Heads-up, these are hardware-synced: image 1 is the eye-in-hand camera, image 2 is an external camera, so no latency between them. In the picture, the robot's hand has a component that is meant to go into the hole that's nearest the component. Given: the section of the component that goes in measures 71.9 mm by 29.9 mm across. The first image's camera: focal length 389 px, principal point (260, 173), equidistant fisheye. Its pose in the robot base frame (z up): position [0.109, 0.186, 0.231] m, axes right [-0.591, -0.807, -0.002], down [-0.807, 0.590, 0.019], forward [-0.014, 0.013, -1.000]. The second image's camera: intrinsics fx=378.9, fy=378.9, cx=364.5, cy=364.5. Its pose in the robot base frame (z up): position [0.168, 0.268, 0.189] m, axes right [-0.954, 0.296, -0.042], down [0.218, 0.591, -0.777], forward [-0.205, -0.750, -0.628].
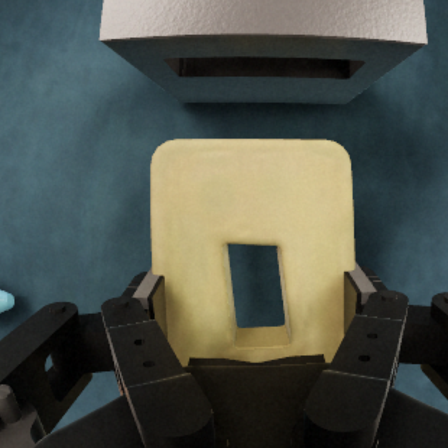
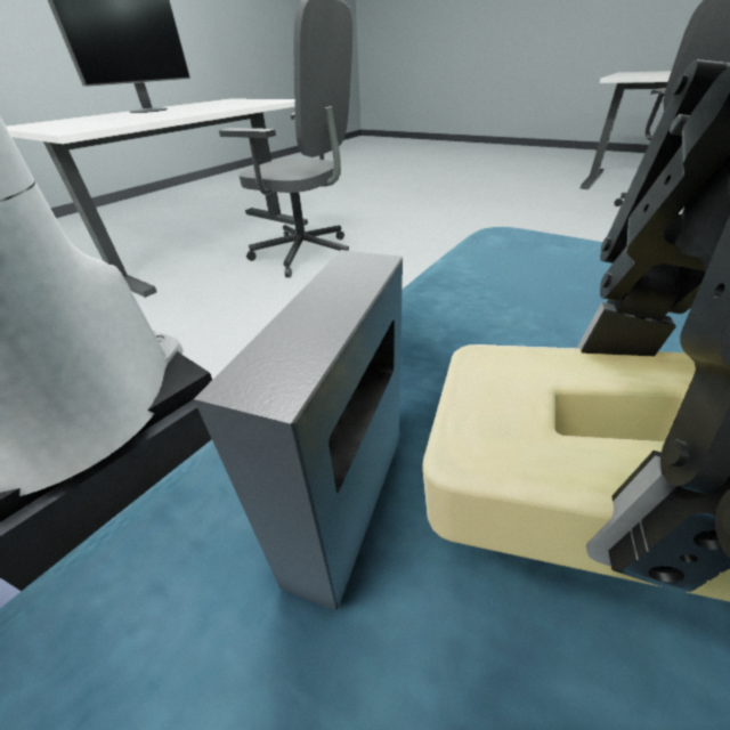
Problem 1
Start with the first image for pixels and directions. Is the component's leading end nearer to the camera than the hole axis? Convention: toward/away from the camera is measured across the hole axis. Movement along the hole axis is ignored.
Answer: no

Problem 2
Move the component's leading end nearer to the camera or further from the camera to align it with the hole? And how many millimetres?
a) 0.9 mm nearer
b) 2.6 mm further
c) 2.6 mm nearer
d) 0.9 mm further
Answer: c

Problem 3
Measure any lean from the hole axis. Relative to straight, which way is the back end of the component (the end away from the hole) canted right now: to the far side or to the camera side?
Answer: Camera side

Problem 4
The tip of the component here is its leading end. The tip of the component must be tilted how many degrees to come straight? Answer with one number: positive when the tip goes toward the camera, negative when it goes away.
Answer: +7°

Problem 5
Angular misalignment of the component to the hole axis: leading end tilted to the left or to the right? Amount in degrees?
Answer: 0°

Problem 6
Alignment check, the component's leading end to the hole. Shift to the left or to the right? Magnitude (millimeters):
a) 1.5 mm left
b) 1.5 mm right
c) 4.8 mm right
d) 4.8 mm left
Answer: c

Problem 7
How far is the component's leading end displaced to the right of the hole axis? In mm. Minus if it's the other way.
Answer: -4.8

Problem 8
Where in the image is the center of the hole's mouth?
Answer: (264, 67)

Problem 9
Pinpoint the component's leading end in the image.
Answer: (251, 145)

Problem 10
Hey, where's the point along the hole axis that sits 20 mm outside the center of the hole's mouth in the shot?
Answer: (264, 118)

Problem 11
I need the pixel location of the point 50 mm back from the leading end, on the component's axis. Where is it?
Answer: (250, 276)

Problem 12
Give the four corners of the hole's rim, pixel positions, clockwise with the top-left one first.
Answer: (162, 58), (367, 60), (348, 79), (179, 77)

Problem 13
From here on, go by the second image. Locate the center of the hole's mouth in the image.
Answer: (368, 397)

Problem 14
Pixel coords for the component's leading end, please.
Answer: (440, 427)

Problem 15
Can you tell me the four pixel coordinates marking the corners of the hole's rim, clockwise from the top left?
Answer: (394, 317), (393, 370), (336, 496), (327, 439)

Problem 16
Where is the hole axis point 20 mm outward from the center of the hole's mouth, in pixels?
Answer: (417, 407)

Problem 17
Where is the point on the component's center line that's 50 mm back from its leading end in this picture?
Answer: (594, 447)

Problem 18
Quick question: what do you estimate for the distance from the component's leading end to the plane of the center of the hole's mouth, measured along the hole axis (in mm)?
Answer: 30.0 mm

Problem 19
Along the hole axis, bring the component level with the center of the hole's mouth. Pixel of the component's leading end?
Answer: (365, 409)

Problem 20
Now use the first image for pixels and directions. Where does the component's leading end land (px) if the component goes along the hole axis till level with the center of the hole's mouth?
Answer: (252, 69)

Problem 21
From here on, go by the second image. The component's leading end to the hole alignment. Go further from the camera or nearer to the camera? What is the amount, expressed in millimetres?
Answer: further, 1.5 mm
